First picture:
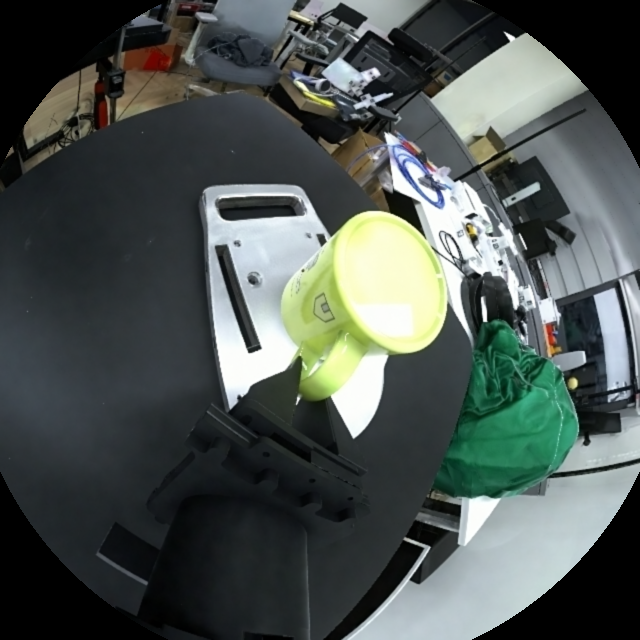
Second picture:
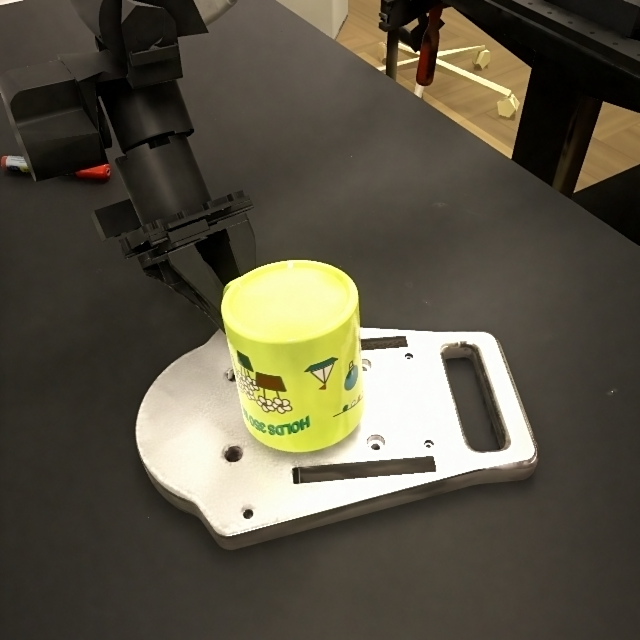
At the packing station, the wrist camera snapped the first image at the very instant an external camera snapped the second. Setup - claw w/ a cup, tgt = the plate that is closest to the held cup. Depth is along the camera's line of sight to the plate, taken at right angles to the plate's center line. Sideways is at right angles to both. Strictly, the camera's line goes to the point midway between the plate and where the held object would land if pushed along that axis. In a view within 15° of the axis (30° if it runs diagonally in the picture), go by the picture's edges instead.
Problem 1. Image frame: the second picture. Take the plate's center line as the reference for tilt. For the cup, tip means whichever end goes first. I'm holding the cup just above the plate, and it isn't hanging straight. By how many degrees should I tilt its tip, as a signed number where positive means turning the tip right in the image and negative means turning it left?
-2°
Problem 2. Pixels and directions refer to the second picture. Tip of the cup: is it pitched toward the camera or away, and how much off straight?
Toward, 9°
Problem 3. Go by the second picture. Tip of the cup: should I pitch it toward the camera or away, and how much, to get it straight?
Away, 9°
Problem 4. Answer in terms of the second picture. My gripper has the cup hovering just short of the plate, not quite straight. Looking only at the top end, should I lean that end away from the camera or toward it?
Toward the camera.
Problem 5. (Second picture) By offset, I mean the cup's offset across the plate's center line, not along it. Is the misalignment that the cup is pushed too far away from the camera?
No
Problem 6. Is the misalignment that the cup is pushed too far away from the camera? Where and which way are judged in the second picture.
No
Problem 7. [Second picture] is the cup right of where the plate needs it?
no
